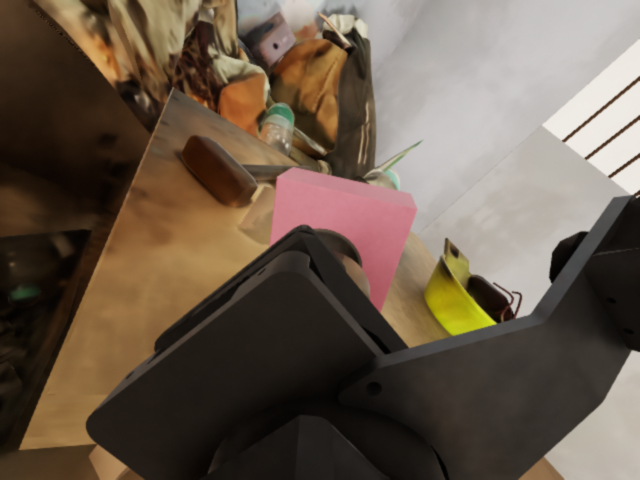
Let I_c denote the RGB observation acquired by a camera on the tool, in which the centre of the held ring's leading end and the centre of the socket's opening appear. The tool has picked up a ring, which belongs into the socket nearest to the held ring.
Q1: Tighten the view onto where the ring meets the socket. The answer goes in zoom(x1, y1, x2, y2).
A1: zoom(230, 210, 410, 390)
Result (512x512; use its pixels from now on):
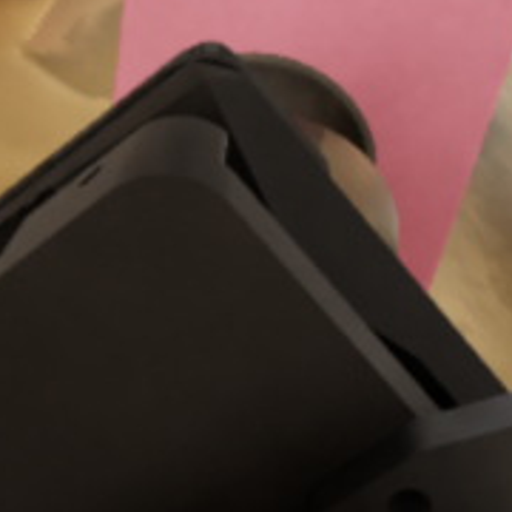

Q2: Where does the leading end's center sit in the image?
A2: (269, 225)

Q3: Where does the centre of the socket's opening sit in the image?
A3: (260, 159)

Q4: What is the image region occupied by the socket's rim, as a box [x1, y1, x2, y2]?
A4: [158, 61, 367, 247]

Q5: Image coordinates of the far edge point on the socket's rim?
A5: (233, 241)

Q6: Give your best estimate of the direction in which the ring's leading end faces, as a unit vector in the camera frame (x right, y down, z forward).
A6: [0.17, -0.40, 0.90]

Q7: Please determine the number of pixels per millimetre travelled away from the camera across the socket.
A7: 3.1

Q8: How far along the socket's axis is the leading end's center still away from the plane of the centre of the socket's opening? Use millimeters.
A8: 40.8 mm

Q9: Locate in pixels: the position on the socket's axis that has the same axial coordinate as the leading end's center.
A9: (227, 247)

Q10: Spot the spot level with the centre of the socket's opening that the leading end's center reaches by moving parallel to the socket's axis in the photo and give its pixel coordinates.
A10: (295, 139)

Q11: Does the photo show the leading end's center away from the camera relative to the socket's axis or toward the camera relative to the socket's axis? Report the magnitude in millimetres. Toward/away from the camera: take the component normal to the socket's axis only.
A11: toward, 9.5 mm
